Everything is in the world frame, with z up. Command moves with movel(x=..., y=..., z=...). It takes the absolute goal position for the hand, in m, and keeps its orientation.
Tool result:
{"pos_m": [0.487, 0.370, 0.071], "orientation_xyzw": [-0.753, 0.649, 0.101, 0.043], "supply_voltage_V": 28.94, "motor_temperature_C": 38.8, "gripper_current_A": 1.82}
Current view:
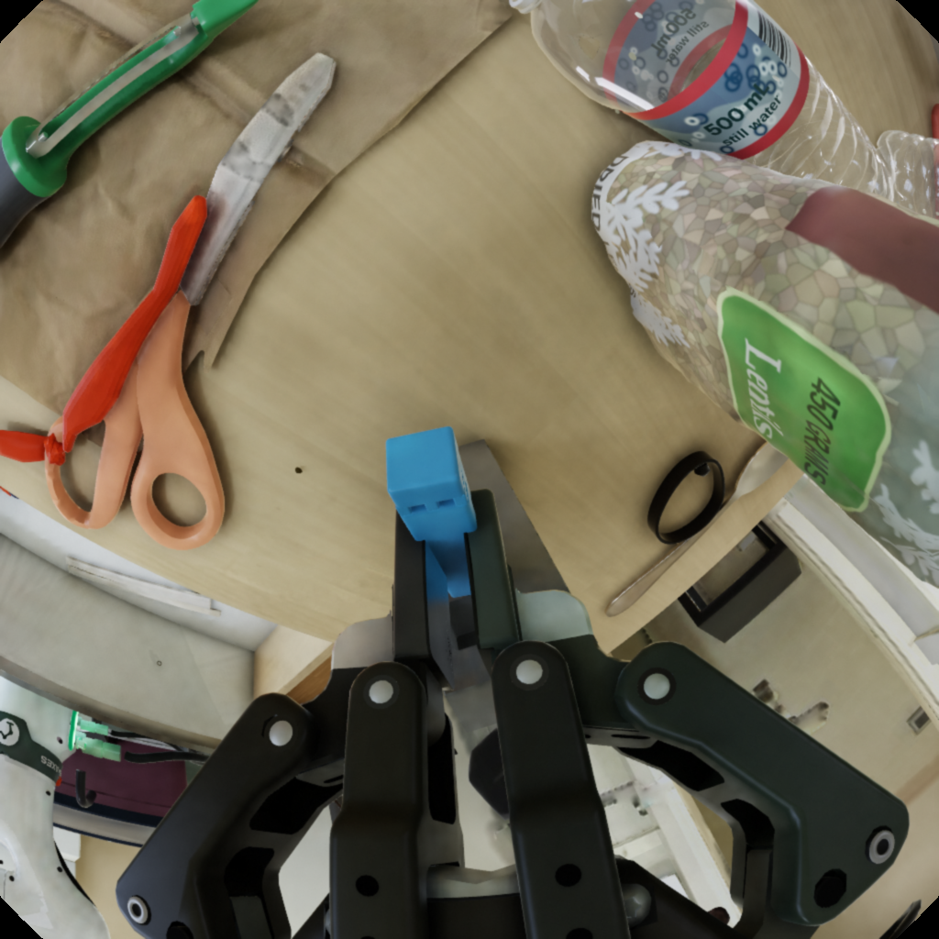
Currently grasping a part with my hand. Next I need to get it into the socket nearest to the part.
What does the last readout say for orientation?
[-0.753, 0.649, 0.101, 0.043]
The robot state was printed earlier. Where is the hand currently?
[0.487, 0.370, 0.071]
